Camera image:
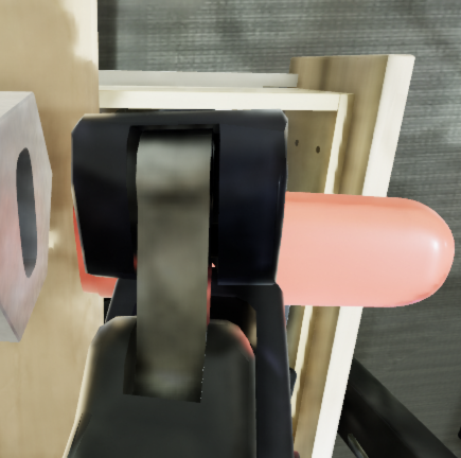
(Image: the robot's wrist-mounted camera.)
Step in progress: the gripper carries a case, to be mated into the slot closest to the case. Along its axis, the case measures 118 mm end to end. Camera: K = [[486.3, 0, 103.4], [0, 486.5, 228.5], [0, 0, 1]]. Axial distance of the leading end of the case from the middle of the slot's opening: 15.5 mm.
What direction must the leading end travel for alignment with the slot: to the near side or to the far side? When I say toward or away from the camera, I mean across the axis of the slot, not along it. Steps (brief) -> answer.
Leading end at (83, 242), slot at (27, 214)
Gap along the axis ≈ 15.5 mm
Pushed straight in, it lands at (42, 240)
Its miss has a component of 15.6 px to the far side
Scale that way ≈ 0.68 px/mm
Offset = 15.6 / 0.68 = 22.9 mm
Answer: Near side
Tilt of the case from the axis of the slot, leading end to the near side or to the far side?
Far side
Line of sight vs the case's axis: 73°
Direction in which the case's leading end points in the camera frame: [-0.97, -0.03, 0.25]
